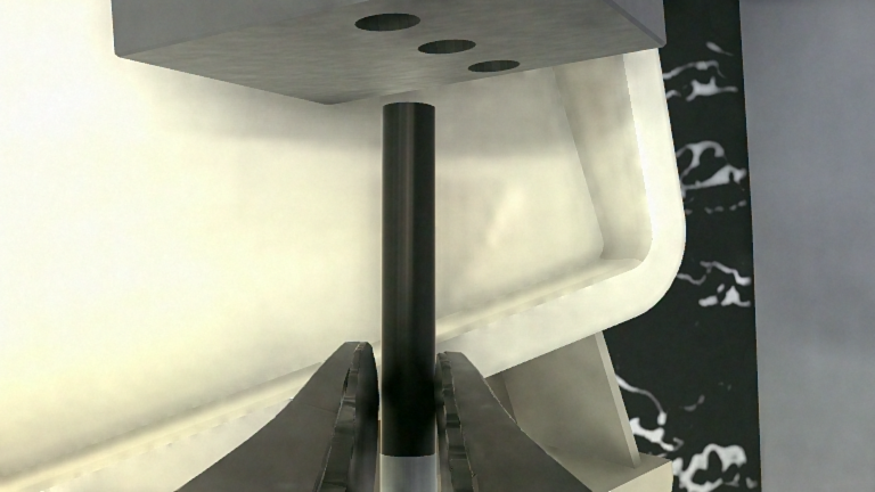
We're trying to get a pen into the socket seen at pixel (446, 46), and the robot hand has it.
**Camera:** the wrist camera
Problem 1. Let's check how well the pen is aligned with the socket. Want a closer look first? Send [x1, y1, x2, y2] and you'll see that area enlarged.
[250, 0, 600, 350]
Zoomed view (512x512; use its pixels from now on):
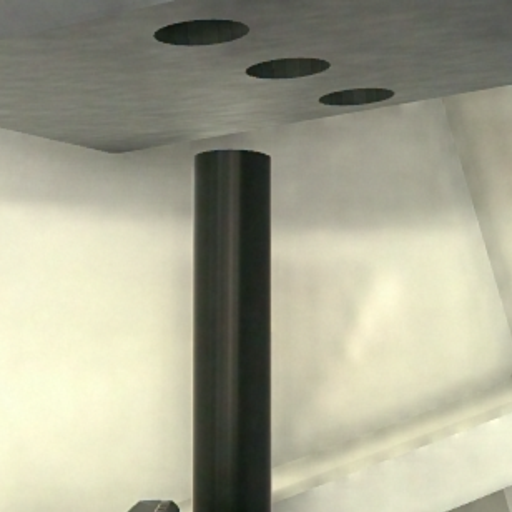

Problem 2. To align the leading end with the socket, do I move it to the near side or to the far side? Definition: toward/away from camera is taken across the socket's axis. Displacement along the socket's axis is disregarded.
Near side

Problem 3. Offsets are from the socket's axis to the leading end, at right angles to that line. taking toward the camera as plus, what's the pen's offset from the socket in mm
-1 mm

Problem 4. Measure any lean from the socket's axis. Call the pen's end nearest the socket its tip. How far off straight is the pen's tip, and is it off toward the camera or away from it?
2°, away from the camera

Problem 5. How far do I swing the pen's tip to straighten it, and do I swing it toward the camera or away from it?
2°, toward the camera
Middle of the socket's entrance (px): x=287, y=68
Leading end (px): x=231, y=158
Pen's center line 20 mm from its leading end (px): x=231, y=332
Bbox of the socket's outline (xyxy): [245, 57, 330, 78]
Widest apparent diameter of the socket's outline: 85 px
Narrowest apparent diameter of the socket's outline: 20 px
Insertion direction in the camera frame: [-0.08, -1.00, 0.03]
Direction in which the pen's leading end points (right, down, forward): [0.00, -1.00, 0.07]
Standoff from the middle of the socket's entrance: 9 mm
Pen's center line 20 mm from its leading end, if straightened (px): x=244, y=332
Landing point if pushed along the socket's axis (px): x=225, y=76
